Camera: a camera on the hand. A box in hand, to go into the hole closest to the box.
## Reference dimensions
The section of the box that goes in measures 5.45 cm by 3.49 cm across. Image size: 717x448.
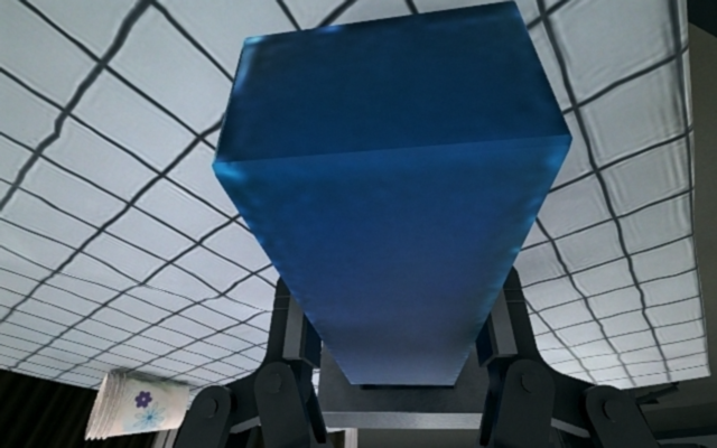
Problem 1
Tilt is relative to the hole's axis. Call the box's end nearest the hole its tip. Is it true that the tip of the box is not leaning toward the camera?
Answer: Yes
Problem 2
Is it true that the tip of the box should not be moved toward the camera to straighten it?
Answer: No
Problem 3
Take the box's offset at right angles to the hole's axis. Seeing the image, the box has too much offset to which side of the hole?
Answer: The left
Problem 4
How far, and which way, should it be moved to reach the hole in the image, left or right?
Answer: 2.8 mm right
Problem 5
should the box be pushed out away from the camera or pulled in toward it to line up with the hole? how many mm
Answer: pushed out away from the camera, 3.2 mm
